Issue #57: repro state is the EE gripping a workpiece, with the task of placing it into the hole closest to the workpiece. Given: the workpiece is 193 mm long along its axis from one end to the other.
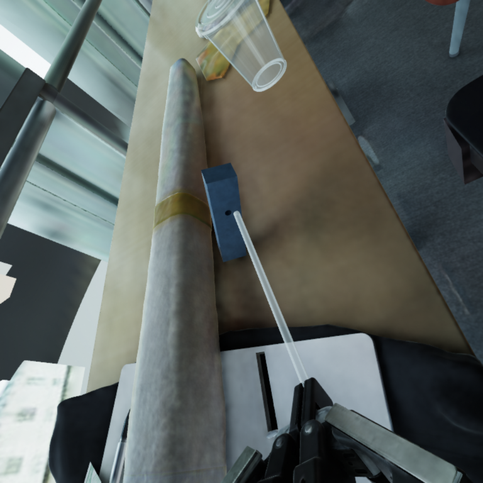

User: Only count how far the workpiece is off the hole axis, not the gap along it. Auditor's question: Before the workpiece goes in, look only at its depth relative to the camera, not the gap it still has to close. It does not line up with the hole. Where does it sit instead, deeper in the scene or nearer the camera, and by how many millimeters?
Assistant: Deeper in the scene, 3.7 mm
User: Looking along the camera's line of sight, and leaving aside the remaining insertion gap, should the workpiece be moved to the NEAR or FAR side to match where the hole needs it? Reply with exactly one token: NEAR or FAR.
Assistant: NEAR
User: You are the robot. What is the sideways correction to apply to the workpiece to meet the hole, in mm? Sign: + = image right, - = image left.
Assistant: -7.3 mm
